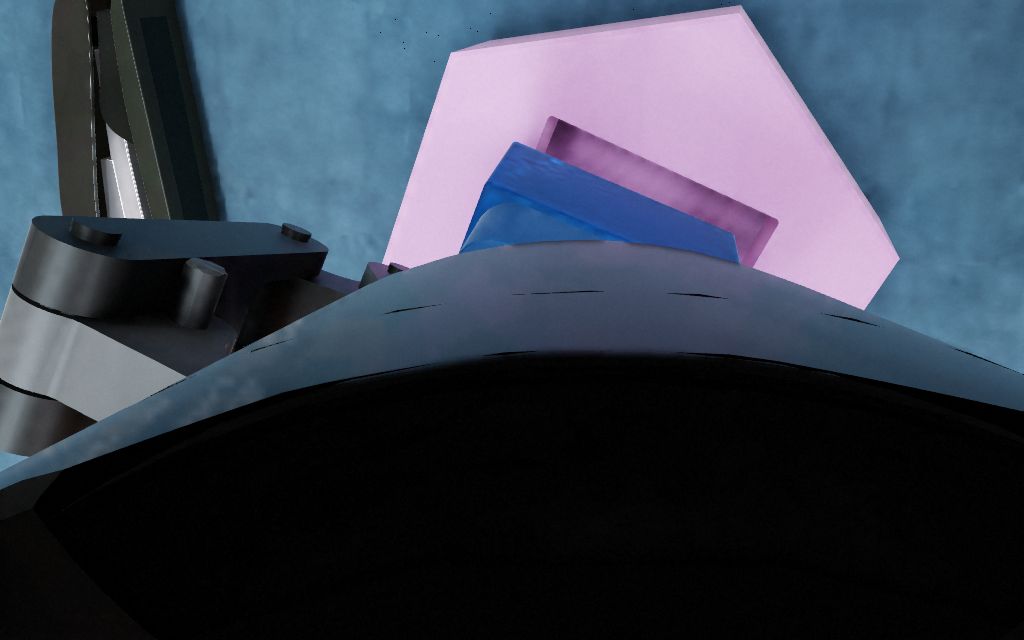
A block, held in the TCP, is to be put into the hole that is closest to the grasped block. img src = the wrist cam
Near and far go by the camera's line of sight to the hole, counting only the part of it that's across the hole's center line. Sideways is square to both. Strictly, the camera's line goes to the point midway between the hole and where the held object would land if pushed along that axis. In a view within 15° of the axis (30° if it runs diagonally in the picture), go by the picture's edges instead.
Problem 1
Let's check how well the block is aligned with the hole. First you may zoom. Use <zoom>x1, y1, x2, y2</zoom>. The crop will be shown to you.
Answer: <zoom>290, 0, 900, 610</zoom>
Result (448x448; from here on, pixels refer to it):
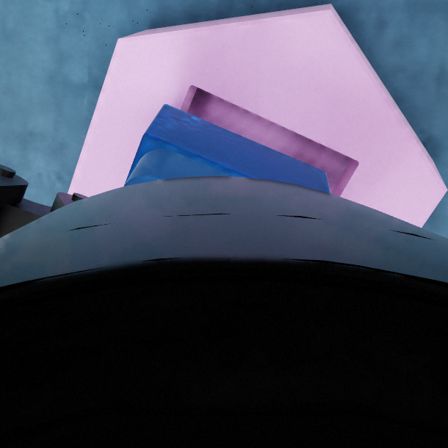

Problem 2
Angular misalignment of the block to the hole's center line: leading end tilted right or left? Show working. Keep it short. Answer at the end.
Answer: Leading end at (211, 210)
10 mm back along its center line: (208, 221)
If it were straight, that would be at (206, 220)
The difference has a component of 2.7 px right
At about 2.64 px/mm, that's 2.7 / 2.64 = 1.0 mm
Its rear end leans asin(1.0 / 10) = 6° that way, so its leading end points left
So: left

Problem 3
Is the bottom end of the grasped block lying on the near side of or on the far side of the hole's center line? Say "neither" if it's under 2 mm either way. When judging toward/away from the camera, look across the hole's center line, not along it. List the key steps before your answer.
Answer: Leading end at (211, 210), hole at (236, 200)
Gap along the axis ≈ 12.4 mm
Pushed straight in, it lands at (217, 200)
Its miss has a component of 7.8 px to the far side
Scale that way ≈ 2.26 px/mm
Offset = 7.8 / 2.26 = 3.5 mm
So: far side

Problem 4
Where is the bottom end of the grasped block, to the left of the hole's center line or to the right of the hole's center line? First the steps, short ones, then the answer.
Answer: Leading end at (211, 210), hole at (236, 200)
Gap along the axis ≈ 12.4 mm
Pushed straight in, it lands at (217, 200)
Its miss has a component of 17.2 px left
Scale that way ≈ 2.44 px/mm
Offset = 17.2 / 2.44 = 7.0 mm
So: left

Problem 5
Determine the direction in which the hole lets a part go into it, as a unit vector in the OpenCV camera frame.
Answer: [0.26, -0.40, 0.88]

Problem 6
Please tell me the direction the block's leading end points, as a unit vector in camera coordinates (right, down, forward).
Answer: [0.17, -0.45, 0.88]

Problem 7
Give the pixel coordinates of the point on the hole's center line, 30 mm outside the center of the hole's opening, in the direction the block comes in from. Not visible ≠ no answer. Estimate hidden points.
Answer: (223, 229)
